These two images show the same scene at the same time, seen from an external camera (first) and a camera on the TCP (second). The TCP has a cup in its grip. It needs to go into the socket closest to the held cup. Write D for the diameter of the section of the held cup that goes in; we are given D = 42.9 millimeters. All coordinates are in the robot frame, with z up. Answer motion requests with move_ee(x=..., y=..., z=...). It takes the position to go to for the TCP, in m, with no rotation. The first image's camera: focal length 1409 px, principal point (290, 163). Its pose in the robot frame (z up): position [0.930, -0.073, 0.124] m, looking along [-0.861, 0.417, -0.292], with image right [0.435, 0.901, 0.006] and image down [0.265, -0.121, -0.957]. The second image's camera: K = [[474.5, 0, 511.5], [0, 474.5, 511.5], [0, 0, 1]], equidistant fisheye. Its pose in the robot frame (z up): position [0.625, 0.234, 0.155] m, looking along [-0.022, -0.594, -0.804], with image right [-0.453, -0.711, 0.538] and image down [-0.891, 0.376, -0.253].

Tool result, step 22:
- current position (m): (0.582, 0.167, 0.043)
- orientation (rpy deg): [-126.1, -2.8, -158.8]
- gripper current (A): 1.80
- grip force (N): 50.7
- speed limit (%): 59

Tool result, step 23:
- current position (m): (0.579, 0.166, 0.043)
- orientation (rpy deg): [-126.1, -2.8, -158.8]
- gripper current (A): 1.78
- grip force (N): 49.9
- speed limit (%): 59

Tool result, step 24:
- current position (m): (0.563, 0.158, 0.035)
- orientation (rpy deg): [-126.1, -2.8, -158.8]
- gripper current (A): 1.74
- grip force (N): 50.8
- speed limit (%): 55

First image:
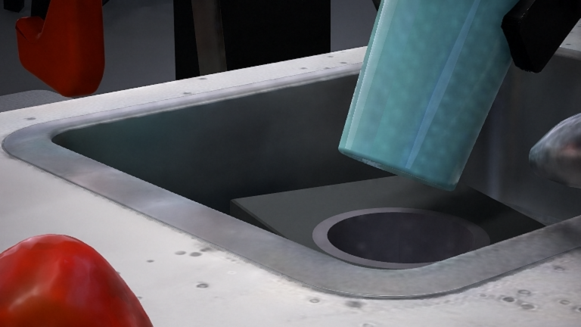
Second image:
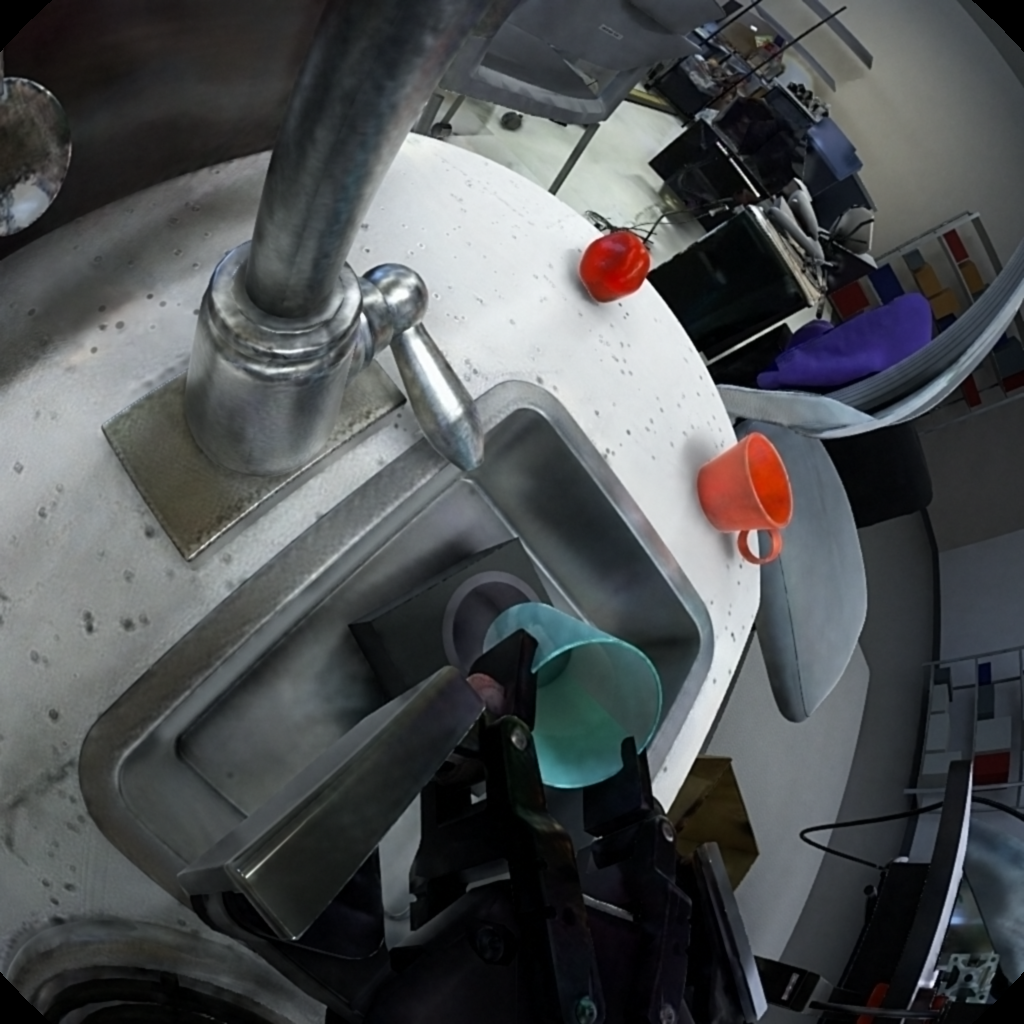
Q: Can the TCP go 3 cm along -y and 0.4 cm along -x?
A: move_ee(x=0.559, y=0.128, z=0.035)

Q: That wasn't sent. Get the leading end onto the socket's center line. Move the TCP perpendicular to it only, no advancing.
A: move_ee(x=0.570, y=0.157, z=0.035)
